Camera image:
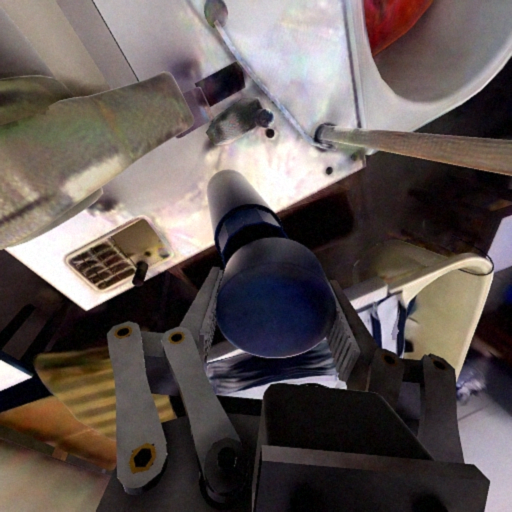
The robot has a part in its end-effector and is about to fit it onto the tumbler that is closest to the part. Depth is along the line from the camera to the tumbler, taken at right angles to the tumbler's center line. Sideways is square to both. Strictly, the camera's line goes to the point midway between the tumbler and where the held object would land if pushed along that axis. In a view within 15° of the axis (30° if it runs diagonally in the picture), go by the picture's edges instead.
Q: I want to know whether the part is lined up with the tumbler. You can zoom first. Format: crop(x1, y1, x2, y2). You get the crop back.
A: crop(170, 180, 350, 360)
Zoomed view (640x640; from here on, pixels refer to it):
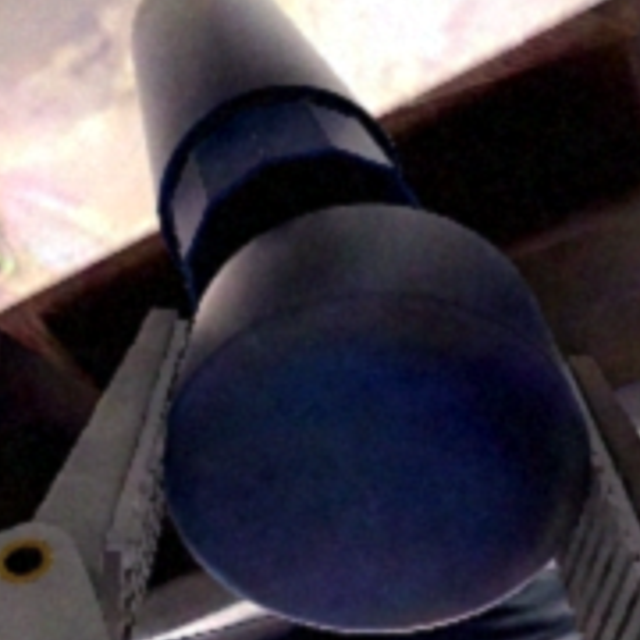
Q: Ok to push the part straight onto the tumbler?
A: No. Tilt the part's tail end 12° right and 9° farther from the camera, pivoting on its leading end. Move the part 2 mm left and 3 mm farther from the camera. Then slide it straight on.
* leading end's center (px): (366, 365)
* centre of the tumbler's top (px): (311, 265)
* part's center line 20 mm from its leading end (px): (370, 433)
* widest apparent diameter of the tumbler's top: 253 px
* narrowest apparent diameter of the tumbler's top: 210 px
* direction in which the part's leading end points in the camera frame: [0.03, -0.46, 0.89]
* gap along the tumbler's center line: 43 mm
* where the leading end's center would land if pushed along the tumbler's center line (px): (312, 252)
